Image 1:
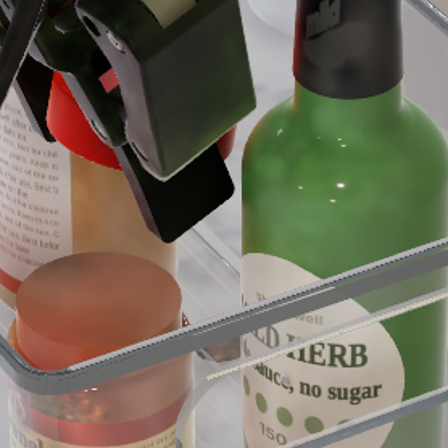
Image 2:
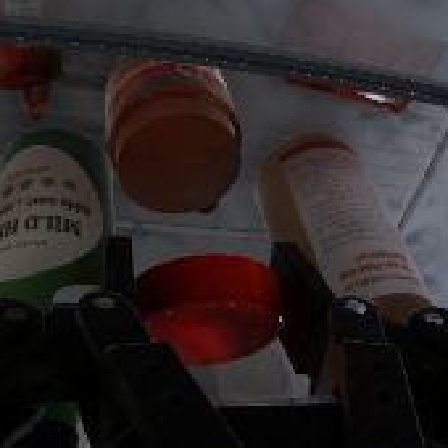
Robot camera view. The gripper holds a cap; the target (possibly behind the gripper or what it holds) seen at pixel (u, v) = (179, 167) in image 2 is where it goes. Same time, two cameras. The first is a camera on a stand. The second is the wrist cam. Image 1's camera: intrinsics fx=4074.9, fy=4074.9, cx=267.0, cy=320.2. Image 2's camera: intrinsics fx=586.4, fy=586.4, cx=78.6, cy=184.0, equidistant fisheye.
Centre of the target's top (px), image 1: [98, 299]
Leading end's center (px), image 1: [140, 131]
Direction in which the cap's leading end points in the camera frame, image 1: [-0.15, 0.86, 0.48]
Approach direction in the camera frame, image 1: [0.00, 0.81, 0.58]
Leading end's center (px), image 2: [200, 296]
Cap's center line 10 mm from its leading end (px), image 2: [204, 328]
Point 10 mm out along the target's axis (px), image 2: [183, 187]
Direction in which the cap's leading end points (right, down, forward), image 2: [0.02, -0.76, 0.65]
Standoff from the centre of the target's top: 39.9 mm
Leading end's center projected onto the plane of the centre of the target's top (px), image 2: [184, 204]
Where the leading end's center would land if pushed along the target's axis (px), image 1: [143, 270]
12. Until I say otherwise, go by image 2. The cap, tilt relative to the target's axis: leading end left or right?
Right
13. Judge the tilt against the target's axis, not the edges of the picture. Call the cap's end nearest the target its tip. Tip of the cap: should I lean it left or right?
Left.
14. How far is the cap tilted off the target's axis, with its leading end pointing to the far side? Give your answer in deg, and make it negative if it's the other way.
-11
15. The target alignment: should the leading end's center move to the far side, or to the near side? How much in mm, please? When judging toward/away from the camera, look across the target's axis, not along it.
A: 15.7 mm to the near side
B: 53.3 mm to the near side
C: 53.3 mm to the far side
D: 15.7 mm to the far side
A
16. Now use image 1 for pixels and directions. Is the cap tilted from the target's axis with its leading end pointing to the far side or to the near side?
Near side
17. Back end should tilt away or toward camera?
toward
